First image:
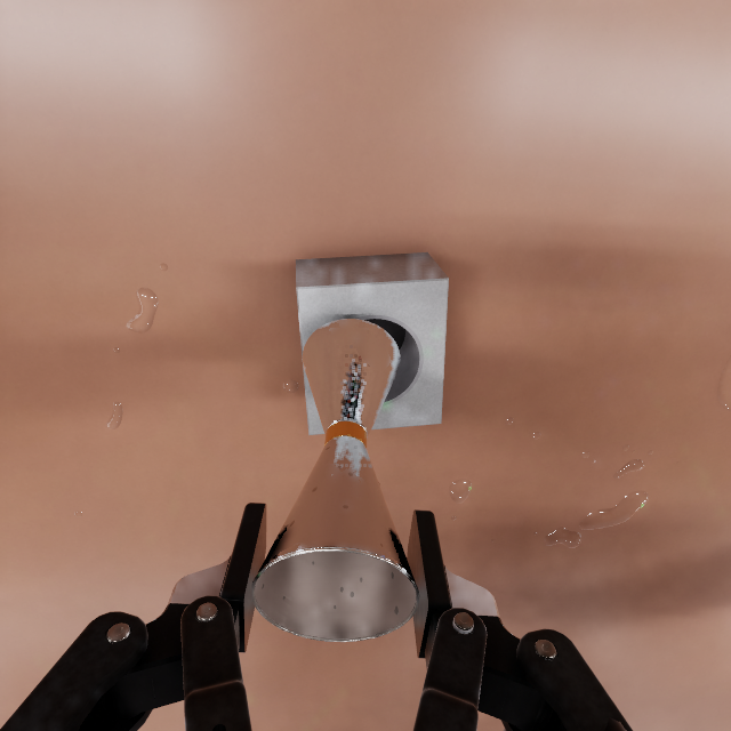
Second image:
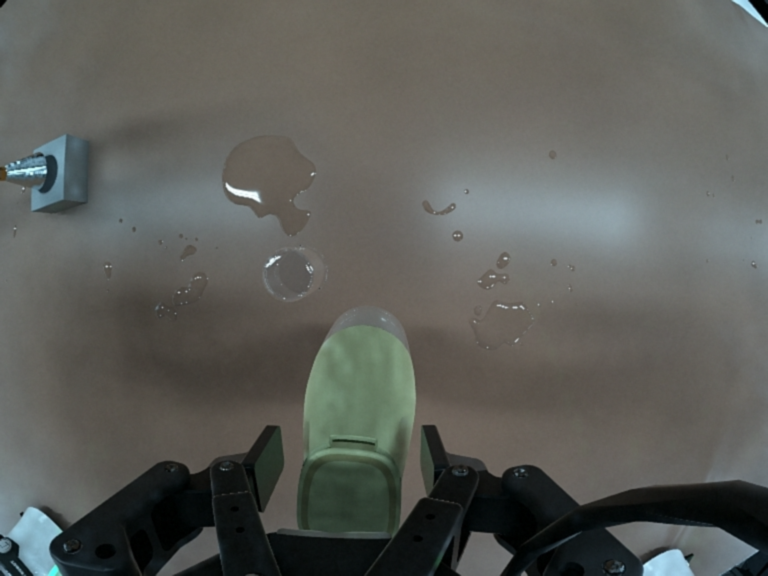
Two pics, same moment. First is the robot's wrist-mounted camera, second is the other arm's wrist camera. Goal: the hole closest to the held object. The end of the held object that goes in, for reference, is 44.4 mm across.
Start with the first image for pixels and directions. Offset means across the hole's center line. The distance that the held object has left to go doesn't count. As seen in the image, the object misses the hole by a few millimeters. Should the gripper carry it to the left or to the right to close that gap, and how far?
To the right, 9.0 mm
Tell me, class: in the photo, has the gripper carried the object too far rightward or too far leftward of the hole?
It has carried it too far leftward.
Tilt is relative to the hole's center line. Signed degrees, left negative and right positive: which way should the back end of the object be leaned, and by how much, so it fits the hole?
+9.6°
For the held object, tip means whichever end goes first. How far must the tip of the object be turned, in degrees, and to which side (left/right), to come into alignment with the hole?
9.6 degrees, left
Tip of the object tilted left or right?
Right
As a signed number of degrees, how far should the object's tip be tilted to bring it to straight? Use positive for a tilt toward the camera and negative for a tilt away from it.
-7.0°
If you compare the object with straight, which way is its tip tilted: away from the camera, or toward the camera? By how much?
Toward the camera, 7.0 degrees
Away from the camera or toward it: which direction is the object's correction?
Away from the camera.
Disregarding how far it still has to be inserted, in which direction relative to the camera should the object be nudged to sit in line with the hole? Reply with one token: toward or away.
away
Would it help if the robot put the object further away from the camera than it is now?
Yes
